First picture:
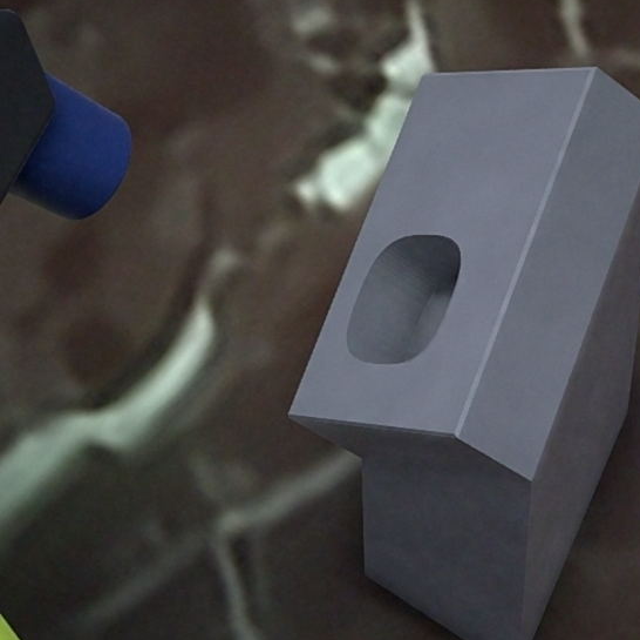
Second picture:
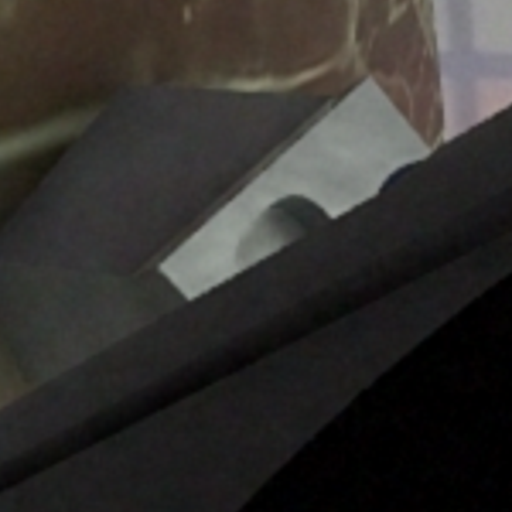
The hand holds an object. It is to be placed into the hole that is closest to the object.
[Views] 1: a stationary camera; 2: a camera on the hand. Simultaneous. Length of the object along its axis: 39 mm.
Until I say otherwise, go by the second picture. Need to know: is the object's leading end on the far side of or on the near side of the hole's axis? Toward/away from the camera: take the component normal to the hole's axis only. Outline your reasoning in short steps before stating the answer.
The second picture: leading end at (423, 221), hole at (296, 257)
The first picture: leading end at (91, 167), hole at (403, 298)
Let g be the gap along the axis, d the offset away from the second picture's camera, and s the offset downward in the second picture
s ≈ 0.5 mm
In the second picture it looks 17.0 mm out along the axis: 0.42 g + 0.91 d = 17.0
In the first picture it looks 45.3 mm out along the axis: 0.8 g - 0.09 d - 0.59 s = 45.3
Solving: g = 56.2 mm, d = -7.2 mm
Answer: near side

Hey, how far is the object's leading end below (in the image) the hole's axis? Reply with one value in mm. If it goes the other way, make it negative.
0.5

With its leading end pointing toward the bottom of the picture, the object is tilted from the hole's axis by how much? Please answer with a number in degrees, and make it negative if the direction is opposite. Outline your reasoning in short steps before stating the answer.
Leading end at (423, 221)
10 mm back along its center line: (466, 217)
If it were straight, that would be at (466, 207)
The difference has a component of 9.5 px toward the bottom of the picture
At about 8.17 px/mm, that's 9.5 / 8.17 = 1.2 mm
Its tail end leans asin(1.2 / 10) = 7° that way, so its leading end points toward the top of the picture
Answer: -7

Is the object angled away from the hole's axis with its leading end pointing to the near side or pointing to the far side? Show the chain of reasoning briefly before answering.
Leading end at (423, 221)
10 mm back along its center line: (466, 217)
If it were straight, that would be at (466, 207)
The difference has a component of 2.6 px to the near side
At about 6.55 px/mm, that's 2.6 / 6.55 = 0.4 mm
Its tail end leans asin(0.4 / 10) = 2° that way, so its leading end points to the far side
Answer: far side
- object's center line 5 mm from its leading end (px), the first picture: (64, 153)
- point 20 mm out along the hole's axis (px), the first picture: (309, 240)
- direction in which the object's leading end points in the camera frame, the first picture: [0.60, 0.34, 0.73]
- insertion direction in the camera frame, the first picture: [0.63, 0.43, 0.65]
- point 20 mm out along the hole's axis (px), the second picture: (345, 241)
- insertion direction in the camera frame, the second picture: [-0.55, 0.24, 0.80]
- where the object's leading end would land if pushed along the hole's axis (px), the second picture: (262, 270)
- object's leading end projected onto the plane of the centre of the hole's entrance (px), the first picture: (375, 338)

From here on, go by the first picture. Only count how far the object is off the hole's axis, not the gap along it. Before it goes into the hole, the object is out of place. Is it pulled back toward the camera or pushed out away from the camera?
Pushed out

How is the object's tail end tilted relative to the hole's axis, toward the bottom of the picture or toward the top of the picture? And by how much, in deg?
down, 3°
